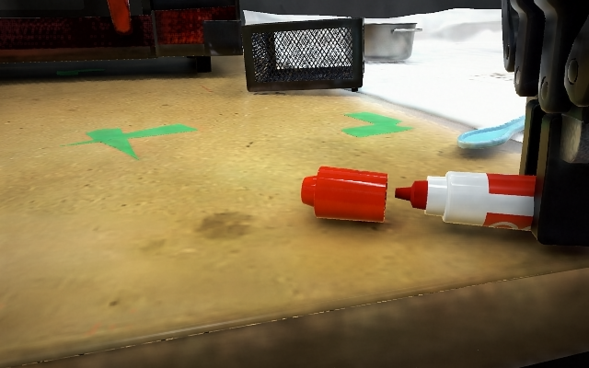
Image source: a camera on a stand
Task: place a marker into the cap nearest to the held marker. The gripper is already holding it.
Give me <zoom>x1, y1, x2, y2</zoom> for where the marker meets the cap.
<zoom>350, 110, 500, 260</zoom>
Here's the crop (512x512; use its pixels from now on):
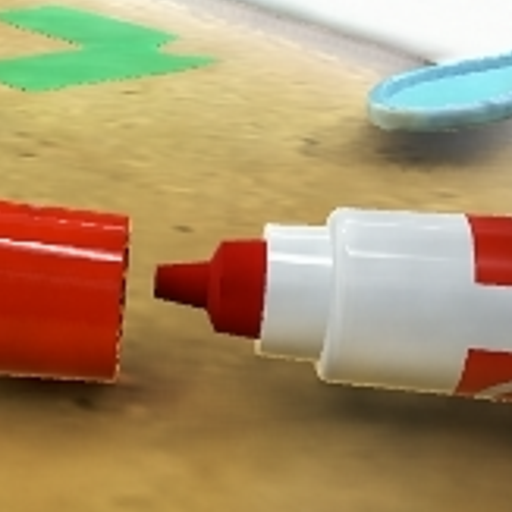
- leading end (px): [154, 281]
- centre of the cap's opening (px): [123, 298]
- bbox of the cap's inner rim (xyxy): [117, 230, 129, 367]
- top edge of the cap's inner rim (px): [129, 229]
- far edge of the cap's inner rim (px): [124, 298]
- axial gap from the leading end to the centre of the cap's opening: 2.8 mm
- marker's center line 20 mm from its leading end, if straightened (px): [371, 301]
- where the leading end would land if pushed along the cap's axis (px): [125, 278]

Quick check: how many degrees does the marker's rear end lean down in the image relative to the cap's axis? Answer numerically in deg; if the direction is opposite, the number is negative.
-1

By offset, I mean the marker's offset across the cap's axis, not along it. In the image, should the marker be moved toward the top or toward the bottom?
Bottom

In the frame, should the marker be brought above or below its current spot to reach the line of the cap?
Below
